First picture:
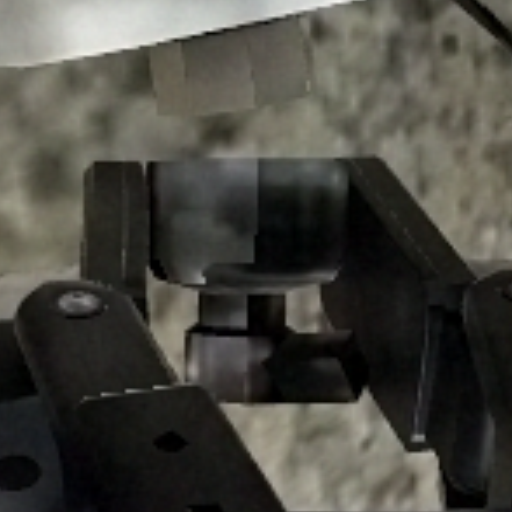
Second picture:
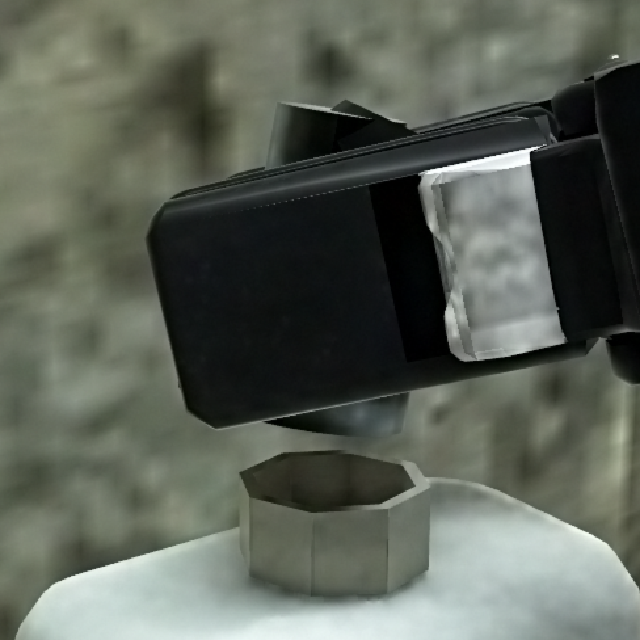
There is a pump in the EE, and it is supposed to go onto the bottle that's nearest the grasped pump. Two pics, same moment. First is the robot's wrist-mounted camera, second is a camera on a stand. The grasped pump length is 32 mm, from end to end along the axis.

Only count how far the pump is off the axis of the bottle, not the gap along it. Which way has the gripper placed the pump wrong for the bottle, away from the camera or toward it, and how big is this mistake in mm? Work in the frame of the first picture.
Away from the camera, 4.6 mm.
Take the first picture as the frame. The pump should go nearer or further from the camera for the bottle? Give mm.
Nearer, 4.6 mm.
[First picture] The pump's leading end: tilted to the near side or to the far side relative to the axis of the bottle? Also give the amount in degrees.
Far side, 9°
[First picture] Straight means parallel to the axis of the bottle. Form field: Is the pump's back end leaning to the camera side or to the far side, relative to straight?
The back end leans 9° to the camera side.
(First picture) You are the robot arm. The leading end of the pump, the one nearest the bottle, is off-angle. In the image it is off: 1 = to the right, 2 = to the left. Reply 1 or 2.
1
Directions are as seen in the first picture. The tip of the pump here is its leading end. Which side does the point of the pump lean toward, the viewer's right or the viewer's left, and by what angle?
The viewer's right, 10°
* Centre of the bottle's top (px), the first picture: (238, 101)
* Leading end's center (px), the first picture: (246, 157)
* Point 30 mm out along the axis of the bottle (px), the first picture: (270, 336)
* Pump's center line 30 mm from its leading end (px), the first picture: (238, 392)
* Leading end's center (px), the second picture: (288, 410)
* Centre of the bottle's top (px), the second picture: (333, 479)
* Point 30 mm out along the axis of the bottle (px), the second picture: (336, 192)
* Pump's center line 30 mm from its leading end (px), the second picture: (339, 114)
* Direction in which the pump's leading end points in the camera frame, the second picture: [-0.14, 0.97, 0.21]
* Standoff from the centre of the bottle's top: 7.6 mm
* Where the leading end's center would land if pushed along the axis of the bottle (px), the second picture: (288, 479)
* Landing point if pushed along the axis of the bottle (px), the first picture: (238, 97)
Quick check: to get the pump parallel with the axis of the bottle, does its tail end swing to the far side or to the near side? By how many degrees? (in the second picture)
Near side, 10°
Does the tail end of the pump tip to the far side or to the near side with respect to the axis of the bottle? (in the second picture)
Far side
